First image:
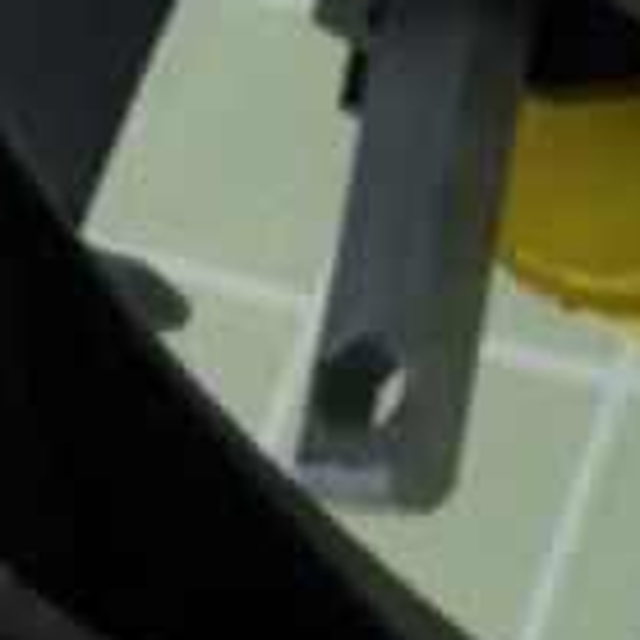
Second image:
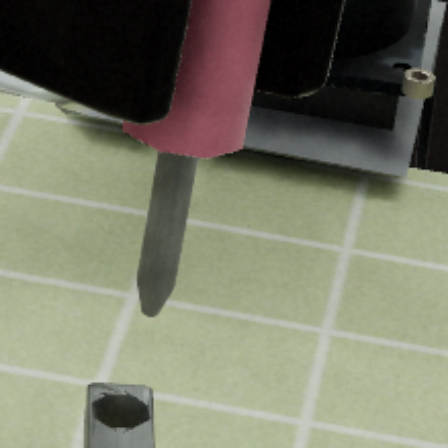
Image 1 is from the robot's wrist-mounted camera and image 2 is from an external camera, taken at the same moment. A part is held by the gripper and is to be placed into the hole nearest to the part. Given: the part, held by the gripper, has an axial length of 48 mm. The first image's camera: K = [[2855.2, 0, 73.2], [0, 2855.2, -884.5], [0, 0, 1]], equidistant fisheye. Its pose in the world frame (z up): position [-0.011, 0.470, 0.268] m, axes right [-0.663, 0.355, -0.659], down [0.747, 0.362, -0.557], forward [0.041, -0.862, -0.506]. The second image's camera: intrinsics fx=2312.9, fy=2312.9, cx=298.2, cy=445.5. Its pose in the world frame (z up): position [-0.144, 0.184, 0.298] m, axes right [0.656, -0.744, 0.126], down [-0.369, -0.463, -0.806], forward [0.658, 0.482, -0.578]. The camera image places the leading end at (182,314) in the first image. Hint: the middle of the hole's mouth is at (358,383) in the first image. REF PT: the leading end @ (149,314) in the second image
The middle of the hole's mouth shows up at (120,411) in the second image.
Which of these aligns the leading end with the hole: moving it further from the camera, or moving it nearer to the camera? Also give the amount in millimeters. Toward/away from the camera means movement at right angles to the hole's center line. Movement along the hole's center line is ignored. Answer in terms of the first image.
nearer, 2.4 mm
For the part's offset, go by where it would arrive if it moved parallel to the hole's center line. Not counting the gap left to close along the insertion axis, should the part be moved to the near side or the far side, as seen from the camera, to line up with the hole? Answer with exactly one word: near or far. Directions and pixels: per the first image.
near
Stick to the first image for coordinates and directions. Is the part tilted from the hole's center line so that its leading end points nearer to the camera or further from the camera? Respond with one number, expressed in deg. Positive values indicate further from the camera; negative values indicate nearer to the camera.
-2.0
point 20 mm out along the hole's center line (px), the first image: (168,298)
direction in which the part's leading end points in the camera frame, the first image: [0.72, 0.46, 0.51]
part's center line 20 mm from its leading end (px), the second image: (174,175)
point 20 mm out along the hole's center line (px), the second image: (133,285)
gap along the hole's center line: 15.8 mm
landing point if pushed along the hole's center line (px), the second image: (139,413)
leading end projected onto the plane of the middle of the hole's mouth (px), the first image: (330,380)
